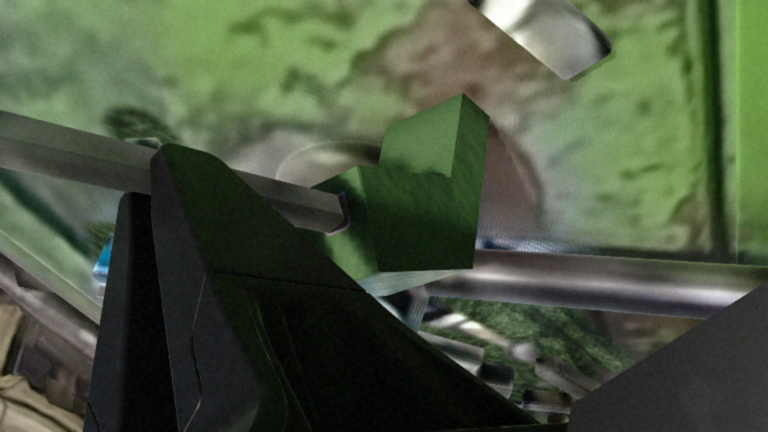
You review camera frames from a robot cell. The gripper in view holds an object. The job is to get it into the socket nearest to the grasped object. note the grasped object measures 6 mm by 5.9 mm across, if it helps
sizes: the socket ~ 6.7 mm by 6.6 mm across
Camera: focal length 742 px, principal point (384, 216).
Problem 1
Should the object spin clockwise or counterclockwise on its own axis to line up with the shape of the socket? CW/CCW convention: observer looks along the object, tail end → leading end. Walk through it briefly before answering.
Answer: Across its leading end, its midline runs from (330, 203) to (337, 228)
Matched to the socket, that would run from (332, 202) to (335, 229)
So it's rolled about 14° counterclockwise
Final answer: clockwise
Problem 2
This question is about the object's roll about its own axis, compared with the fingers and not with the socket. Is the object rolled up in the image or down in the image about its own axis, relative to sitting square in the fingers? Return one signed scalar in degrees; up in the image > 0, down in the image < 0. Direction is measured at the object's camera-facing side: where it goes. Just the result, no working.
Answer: -6
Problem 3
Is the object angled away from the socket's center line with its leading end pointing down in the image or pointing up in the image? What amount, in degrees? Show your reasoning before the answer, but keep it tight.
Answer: Leading end at (334, 215)
50 mm back along its center line: (97, 162)
If it were straight, that would be at (106, 204)
The difference has a component of 41.7 px up in the image
At about 6.57 px/mm, that's 41.7 / 6.57 = 6.3 mm
Its tail end leans asin(6.3 / 50) = 7° that way, so its leading end points down in the image
Final answer: down, 7°
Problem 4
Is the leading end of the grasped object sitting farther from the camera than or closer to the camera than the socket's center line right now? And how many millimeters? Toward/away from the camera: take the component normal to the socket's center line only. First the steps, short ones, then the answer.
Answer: Leading end at (334, 215), socket at (334, 214)
Gap along the axis ≈ 1.9 mm
Pushed straight in, it lands at (340, 216)
Its miss has a component of 6.3 px closer to the camera
Scale that way ≈ 3.58 px/mm
Offset = 6.3 / 3.58 = 1.8 mm
Final answer: closer, 1.8 mm
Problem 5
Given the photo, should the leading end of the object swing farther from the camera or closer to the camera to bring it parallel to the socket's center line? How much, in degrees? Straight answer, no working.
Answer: farther, 5°
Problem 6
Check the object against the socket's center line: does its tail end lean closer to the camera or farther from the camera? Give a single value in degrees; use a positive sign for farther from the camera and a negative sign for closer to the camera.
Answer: 5
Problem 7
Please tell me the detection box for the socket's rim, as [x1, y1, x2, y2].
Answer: [319, 194, 349, 234]
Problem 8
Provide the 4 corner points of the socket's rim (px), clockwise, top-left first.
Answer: (319, 204), (342, 194), (349, 225), (325, 234)
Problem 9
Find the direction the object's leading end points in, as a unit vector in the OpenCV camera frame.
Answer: [0.68, 0.16, 0.71]
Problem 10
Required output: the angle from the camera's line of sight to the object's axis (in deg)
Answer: 48°
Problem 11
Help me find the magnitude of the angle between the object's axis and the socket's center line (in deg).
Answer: 9°
